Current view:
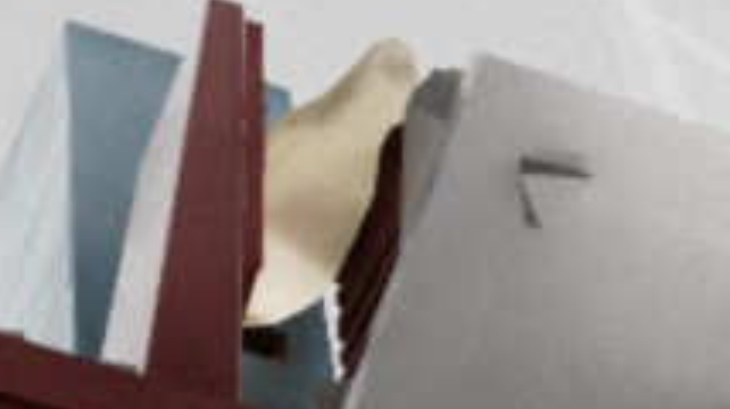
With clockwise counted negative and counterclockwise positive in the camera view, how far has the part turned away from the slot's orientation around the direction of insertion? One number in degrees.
+5.2°
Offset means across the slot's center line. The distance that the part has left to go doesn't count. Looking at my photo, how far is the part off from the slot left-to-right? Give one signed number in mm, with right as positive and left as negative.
+2 mm
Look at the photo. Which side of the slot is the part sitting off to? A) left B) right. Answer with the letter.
B
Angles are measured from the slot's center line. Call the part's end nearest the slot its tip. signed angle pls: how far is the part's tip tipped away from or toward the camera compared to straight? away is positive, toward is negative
-8.2°
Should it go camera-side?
Yes.
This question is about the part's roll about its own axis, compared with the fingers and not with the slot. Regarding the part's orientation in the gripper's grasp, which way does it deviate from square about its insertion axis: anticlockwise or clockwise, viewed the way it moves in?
Anticlockwise
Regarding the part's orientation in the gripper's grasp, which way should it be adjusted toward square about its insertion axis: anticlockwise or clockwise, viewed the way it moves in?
Clockwise
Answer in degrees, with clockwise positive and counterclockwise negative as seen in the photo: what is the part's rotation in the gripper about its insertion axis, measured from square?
-12.4°
